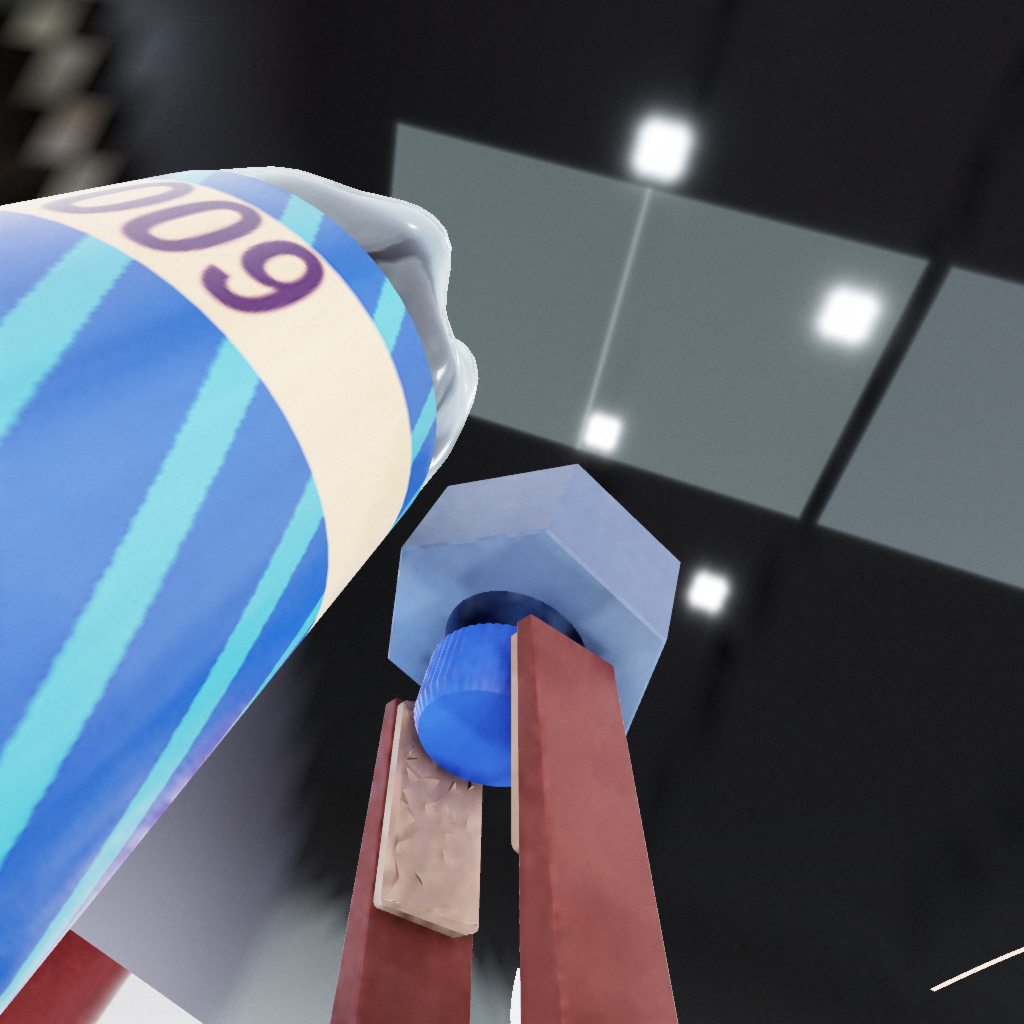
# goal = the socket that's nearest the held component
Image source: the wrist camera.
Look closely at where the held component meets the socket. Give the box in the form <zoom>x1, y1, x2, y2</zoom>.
<zoom>400, 490, 690, 780</zoom>
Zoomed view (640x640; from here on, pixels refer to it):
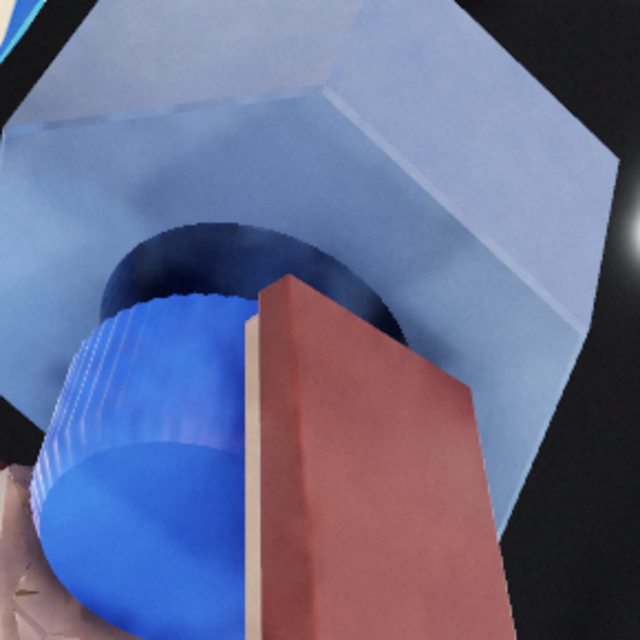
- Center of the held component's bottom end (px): (225, 415)
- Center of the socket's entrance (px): (253, 355)
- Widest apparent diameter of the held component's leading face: 325 px
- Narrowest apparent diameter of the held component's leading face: 225 px
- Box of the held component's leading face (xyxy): [67, 293, 386, 526]
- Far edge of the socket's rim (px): (209, 457)
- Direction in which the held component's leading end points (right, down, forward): [0.16, -0.55, 0.82]
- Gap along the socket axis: 5.5 mm
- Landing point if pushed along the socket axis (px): (242, 376)
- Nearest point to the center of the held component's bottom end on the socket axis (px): (236, 394)
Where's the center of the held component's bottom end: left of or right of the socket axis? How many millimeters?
Left, 0.1 mm
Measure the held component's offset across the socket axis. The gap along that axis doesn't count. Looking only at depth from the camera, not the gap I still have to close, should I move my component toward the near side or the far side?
Toward the near side.
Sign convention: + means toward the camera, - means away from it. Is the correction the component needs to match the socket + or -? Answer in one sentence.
The correction is +.
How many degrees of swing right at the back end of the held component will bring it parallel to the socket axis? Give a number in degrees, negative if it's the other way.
-8
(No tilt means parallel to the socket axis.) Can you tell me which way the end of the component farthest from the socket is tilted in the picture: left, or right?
Right
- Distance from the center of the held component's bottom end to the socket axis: 3.2 mm
